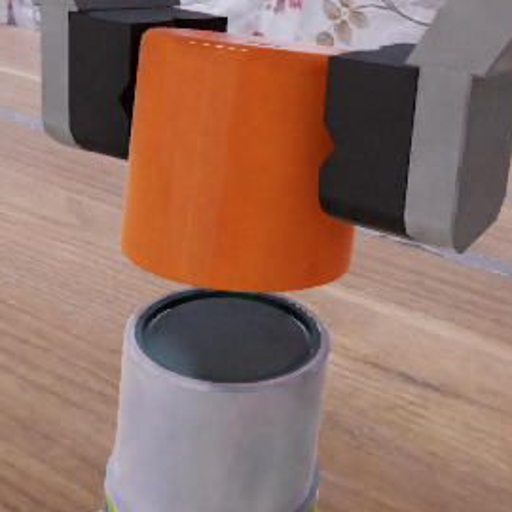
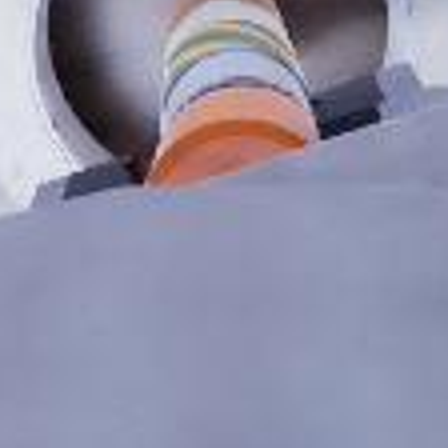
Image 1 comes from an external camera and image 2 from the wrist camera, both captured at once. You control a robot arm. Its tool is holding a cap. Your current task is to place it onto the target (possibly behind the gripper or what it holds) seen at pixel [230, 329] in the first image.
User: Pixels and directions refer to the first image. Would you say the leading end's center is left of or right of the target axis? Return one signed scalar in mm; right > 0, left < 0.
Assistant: 0
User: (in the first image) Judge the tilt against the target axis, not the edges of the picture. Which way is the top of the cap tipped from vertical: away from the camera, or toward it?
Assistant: away
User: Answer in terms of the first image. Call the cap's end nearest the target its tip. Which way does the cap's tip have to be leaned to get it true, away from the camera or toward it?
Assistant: Away
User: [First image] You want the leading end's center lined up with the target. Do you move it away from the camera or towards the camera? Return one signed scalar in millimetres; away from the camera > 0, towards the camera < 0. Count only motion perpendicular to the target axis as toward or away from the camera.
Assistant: 0
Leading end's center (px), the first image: x=238, y=248
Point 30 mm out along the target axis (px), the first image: x=255, y=85
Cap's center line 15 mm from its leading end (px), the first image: x=252, y=122
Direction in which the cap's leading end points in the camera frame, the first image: [-0.13, 0.98, 0.12]
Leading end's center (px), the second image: x=244, y=174
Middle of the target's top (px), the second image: x=241, y=153
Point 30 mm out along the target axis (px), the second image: x=250, y=218
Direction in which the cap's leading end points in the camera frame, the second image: [0.03, -0.30, 0.95]
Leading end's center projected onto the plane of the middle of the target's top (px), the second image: x=242, y=153
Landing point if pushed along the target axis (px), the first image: x=229, y=329
